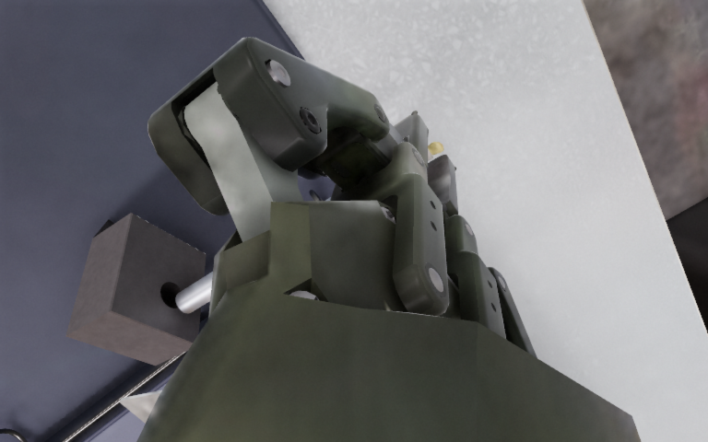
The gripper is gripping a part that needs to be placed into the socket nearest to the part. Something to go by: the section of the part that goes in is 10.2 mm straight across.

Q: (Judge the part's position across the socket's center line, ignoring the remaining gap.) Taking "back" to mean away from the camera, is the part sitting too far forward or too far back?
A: too far back
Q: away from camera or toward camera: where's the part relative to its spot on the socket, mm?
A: away from camera, 1.1 mm
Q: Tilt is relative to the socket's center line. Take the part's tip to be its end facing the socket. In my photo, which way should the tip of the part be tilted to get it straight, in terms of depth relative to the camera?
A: Away from the camera
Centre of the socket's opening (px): (172, 295)
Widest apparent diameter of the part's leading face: 23 px
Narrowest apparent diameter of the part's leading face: 15 px
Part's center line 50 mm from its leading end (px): (271, 249)
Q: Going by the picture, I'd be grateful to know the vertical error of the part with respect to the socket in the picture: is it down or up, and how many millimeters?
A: Down, 5.6 mm
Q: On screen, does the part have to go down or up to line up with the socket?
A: Up
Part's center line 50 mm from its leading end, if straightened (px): (269, 258)
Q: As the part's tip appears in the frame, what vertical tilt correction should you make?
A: Tip tilted up
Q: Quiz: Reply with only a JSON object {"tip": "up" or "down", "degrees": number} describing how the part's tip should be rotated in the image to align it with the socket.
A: {"tip": "up", "degrees": 3}
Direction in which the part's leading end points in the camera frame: [-0.82, 0.49, 0.29]
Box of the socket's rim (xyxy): [160, 282, 183, 308]
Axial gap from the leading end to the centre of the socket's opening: 2.2 mm
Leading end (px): (183, 303)
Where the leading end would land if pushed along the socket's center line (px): (180, 305)
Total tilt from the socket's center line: 7 degrees
